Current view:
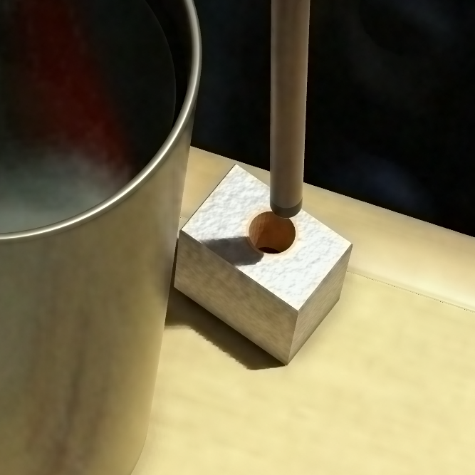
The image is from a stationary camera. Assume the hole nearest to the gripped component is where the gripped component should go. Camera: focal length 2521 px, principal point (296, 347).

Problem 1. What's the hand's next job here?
Tilt the gripped component's rear end 4° right, pivoting on its bottom. Move the gripped component 2.1 mm left and 3.8 mm away from the camera. Then slide it straight in.
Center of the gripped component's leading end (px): (286, 205)
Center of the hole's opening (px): (272, 232)
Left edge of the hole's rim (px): (248, 228)
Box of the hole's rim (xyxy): [248, 211, 295, 253]
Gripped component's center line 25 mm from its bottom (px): (287, 159)
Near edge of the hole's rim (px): (268, 253)
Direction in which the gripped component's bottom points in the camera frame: [-0.01, 0.36, 0.93]
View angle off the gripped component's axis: 25°
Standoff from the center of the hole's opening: 24.6 mm
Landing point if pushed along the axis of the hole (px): (278, 247)
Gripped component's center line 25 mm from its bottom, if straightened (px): (294, 158)
